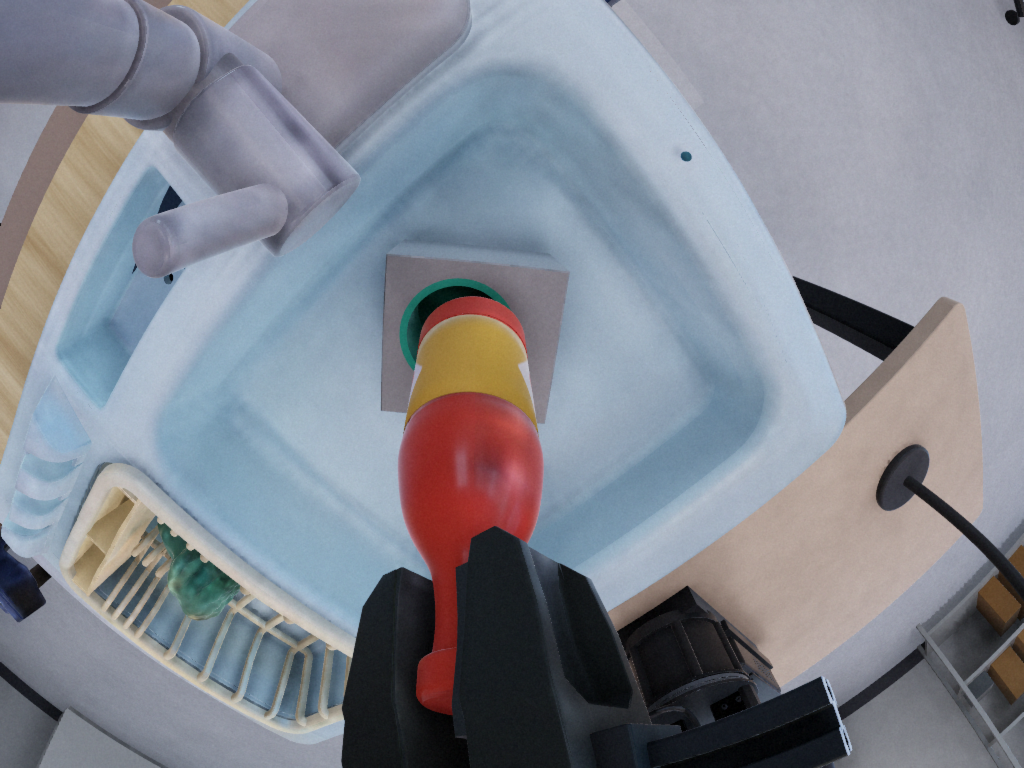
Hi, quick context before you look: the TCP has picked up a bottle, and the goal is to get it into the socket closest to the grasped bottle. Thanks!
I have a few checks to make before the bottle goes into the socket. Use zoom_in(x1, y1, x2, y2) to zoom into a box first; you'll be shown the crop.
zoom_in(320, 230, 690, 600)
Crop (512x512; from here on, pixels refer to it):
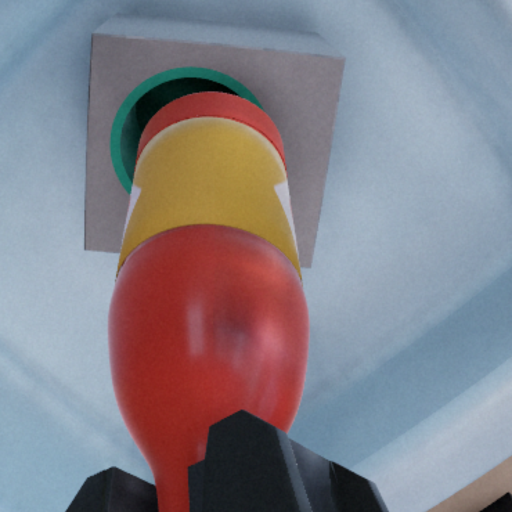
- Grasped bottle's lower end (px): (210, 153)
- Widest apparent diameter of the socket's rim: 142 px
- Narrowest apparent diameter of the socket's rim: 135 px
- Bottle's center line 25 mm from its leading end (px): (209, 219)
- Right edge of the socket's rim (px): (262, 150)
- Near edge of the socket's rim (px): (193, 77)
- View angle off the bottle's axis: 31°
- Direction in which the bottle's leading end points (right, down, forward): [-0.06, -0.60, 0.80]
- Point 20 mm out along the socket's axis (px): (188, 176)
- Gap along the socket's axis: 5.5 mm
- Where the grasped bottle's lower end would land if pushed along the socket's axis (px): (210, 146)
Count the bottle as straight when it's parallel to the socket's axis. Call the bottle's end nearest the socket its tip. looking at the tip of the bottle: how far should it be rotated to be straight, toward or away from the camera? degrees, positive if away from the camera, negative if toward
+13°
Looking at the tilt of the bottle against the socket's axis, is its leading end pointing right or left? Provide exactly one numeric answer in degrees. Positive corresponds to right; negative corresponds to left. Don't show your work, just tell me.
0
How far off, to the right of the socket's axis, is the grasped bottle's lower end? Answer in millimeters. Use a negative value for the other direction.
4.7
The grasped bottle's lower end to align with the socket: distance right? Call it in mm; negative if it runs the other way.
-4.7
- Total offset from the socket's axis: 4.7 mm
